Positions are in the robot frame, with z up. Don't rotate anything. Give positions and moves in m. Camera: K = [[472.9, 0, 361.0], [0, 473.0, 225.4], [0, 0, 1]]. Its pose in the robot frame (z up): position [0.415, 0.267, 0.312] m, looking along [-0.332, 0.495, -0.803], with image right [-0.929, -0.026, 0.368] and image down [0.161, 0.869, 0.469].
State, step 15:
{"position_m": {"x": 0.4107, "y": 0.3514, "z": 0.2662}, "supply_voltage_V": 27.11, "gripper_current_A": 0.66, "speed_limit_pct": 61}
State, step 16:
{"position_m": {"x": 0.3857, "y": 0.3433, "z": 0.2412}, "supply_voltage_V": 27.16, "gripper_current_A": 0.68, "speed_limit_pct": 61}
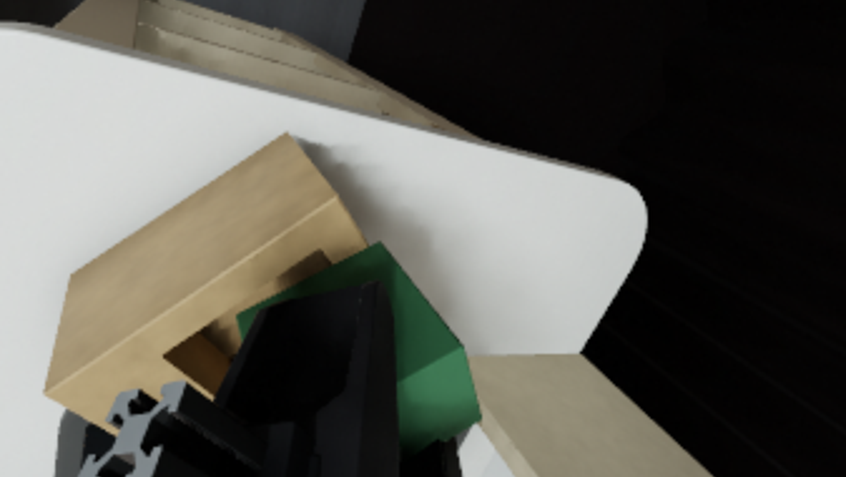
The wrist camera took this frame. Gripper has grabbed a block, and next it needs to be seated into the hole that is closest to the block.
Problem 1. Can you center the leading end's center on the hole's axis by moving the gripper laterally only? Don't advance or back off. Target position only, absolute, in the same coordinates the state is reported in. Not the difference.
{"x": 0.3983, "y": 0.3492, "z": 0.2412}
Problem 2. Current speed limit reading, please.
61%
